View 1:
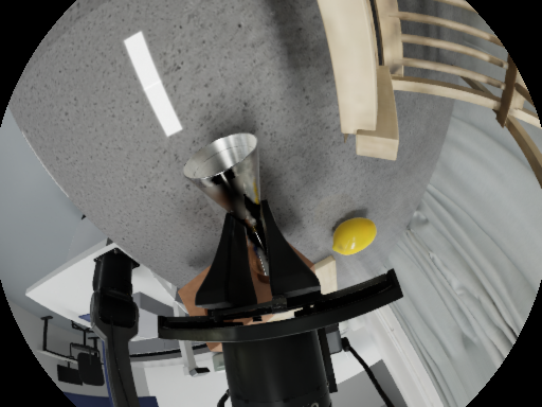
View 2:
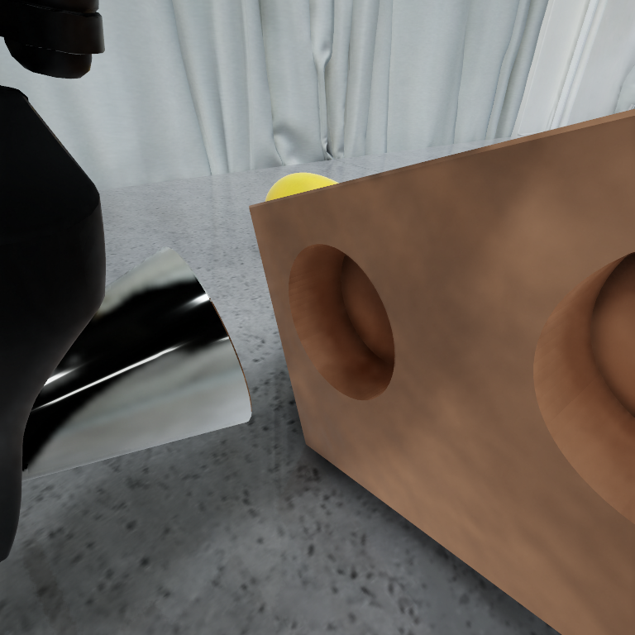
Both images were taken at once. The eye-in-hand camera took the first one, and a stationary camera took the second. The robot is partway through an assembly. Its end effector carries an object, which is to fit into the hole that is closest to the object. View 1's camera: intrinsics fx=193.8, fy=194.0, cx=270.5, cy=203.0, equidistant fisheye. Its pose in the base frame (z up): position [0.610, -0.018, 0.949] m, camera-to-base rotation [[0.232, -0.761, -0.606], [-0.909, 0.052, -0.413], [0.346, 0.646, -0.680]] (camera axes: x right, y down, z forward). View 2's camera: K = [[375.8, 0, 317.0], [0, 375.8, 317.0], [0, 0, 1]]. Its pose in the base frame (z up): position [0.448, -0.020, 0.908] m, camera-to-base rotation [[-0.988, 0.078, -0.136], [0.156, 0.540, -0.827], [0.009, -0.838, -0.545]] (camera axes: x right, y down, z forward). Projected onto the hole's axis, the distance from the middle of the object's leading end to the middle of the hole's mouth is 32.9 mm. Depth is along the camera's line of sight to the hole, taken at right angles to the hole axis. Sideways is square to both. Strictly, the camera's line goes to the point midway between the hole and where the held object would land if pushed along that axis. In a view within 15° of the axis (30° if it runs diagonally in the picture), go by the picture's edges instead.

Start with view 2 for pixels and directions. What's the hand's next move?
Tilt the object's tail end 4° up in the image and 3° towards the camera, pivoting on its leading end. Move the object 8.8 mm down in the image. Then guide it straight in.
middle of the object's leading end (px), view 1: (270, 256)
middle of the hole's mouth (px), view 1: (270, 265)
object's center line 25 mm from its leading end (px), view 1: (263, 241)
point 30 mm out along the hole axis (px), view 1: (263, 254)
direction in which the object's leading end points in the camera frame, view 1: [0.26, 0.70, 0.67]
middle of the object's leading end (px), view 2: (203, 337)
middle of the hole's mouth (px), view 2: (333, 325)
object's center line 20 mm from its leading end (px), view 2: (108, 380)
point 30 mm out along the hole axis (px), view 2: (230, 369)
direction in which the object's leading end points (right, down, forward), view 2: [0.79, -0.40, 0.47]
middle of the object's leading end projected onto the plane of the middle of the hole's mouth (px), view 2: (321, 293)
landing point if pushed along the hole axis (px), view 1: (277, 268)
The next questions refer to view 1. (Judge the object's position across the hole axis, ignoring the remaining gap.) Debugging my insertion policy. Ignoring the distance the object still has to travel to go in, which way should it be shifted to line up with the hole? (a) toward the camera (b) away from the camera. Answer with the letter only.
b
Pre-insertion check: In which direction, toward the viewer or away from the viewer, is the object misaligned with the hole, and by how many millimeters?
Toward the viewer, 7.5 mm
